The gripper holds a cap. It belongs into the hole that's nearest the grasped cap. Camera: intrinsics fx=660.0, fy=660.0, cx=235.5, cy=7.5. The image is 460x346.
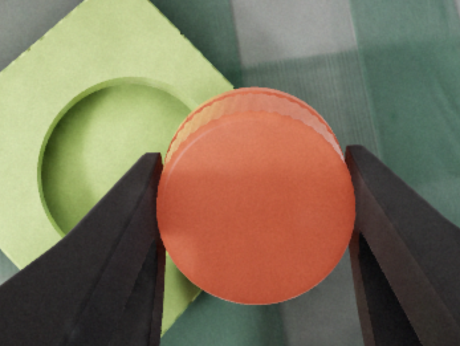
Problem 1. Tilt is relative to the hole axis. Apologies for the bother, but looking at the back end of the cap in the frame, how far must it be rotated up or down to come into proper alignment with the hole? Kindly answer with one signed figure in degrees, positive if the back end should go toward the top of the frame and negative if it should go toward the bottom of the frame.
+19°
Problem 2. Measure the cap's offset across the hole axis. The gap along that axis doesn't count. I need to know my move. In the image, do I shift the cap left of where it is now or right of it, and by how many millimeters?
Left of it, 22 mm
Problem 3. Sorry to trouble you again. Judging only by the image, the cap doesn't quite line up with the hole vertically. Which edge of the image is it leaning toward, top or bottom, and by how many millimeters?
Bottom, 2 mm
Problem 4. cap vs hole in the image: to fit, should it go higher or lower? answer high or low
high
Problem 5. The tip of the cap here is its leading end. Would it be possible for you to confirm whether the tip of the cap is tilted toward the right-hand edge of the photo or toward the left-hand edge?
It is tilted toward the right-hand edge.
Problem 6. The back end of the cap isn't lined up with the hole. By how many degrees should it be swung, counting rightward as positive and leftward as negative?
+12°
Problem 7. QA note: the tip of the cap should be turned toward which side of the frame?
Left
